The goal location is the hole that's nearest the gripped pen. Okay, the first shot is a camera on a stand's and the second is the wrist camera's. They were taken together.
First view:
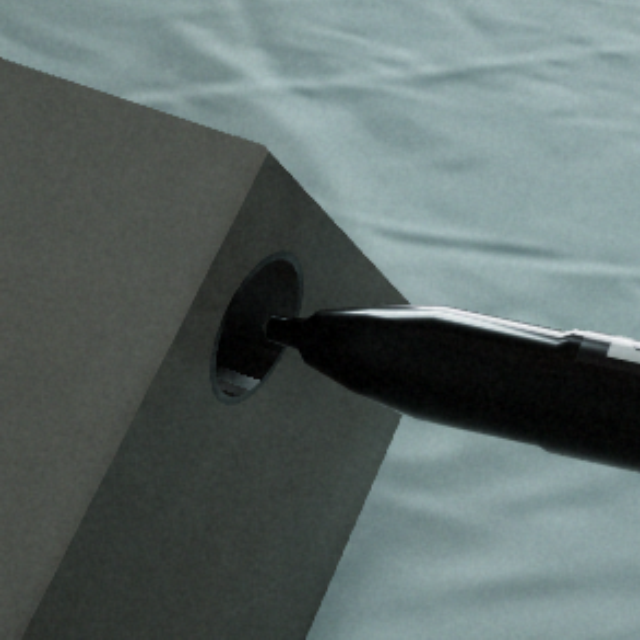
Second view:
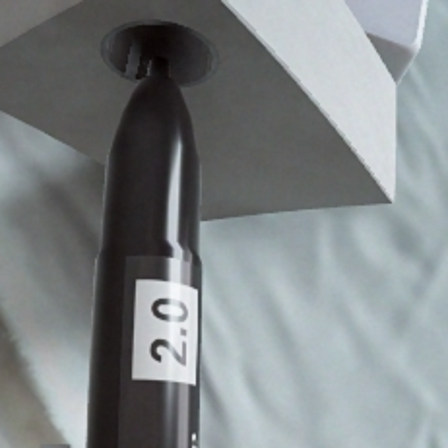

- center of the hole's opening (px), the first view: [259, 327]
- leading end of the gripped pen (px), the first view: [261, 325]
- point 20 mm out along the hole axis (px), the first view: [408, 380]
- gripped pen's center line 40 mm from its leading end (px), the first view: [579, 394]
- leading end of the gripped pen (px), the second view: [159, 56]
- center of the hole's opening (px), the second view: [159, 56]
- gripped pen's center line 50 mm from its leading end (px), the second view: [145, 347]
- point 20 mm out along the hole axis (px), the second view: [140, 158]
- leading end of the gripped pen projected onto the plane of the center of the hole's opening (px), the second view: [160, 55]
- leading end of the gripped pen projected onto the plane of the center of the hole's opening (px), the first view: [259, 325]

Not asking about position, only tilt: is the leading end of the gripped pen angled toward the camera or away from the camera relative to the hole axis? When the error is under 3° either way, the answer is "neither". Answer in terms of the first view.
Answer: neither

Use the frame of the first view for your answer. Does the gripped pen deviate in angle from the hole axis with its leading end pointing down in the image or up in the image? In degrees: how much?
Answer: down, 7°

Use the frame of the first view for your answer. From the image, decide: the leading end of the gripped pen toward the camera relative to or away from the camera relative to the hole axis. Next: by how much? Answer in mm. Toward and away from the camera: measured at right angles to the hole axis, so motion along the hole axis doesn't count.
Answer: toward, 0.2 mm

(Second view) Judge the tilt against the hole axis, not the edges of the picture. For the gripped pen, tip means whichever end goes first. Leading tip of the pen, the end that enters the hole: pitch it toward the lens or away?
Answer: Toward the lens

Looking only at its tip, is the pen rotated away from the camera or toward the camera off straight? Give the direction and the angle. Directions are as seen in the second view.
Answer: Away from the camera, 5°

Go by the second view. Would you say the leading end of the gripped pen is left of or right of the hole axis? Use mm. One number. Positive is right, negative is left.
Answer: 0.0
